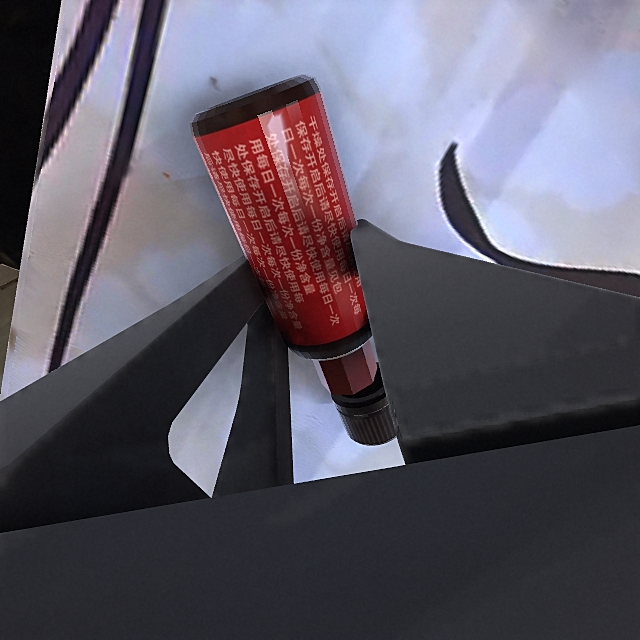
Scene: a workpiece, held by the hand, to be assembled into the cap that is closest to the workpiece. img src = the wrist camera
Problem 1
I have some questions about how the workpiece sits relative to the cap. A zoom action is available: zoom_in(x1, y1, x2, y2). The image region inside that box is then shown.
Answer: zoom_in(220, 180, 530, 490)
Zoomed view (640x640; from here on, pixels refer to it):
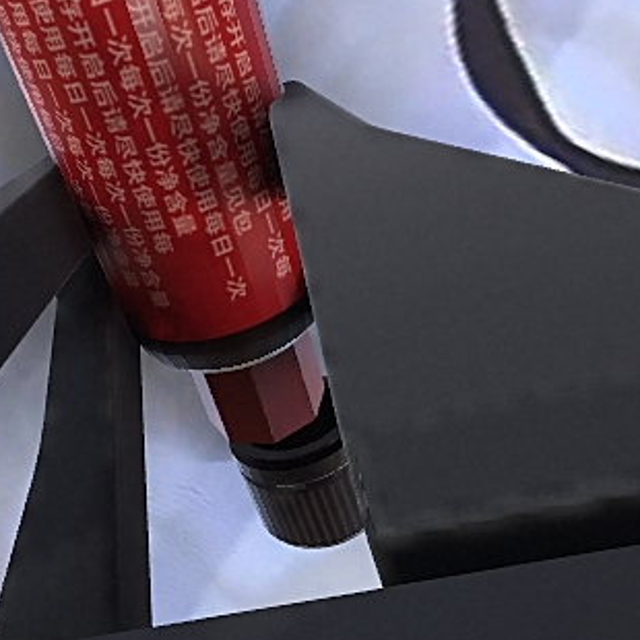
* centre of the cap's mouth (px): x=293, y=415
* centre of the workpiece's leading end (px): x=266, y=403
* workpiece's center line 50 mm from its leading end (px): x=135, y=28
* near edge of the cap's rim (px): x=306, y=446
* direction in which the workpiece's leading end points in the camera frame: [0.30, 0.81, 0.51]
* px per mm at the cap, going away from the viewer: 4.2
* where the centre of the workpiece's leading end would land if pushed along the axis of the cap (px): x=284, y=448
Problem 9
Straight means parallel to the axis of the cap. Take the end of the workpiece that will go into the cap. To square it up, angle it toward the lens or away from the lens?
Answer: Toward the lens
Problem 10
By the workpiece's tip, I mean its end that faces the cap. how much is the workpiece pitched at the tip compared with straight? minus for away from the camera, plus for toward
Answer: -6°
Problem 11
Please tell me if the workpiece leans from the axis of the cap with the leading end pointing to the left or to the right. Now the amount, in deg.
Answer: left, 1°
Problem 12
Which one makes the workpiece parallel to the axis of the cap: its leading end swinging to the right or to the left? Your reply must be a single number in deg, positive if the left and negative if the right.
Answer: -1
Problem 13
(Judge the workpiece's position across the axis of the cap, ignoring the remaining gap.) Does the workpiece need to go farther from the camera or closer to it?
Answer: Farther from the camera, by 6 mm.
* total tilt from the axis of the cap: 6°
